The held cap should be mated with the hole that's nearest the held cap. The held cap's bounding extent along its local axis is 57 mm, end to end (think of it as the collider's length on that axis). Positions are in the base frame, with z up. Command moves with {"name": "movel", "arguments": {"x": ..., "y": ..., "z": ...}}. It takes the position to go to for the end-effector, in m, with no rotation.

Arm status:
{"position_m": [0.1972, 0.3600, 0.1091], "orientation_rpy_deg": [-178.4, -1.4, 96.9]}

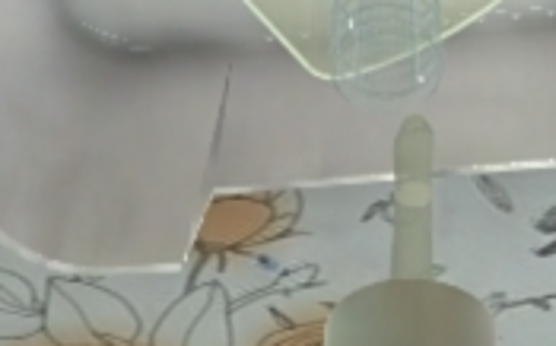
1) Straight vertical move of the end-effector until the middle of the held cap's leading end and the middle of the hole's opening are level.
{"name": "movel", "arguments": {"x": 0.1972, "y": 0.3600, "z": 0.1051}}
